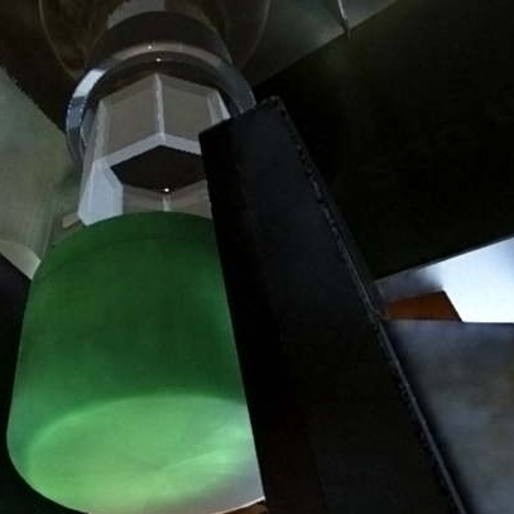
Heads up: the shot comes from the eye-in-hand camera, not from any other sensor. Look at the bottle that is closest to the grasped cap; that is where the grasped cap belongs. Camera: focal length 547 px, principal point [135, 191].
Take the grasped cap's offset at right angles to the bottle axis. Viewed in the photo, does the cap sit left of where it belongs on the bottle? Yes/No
Yes
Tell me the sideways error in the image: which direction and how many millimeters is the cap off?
Left, 2 mm
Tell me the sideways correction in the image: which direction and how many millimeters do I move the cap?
Right, 2 mm
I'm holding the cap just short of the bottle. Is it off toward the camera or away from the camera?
It's off away from the camera.
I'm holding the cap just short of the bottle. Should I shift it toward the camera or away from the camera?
I should shift it toward the camera.
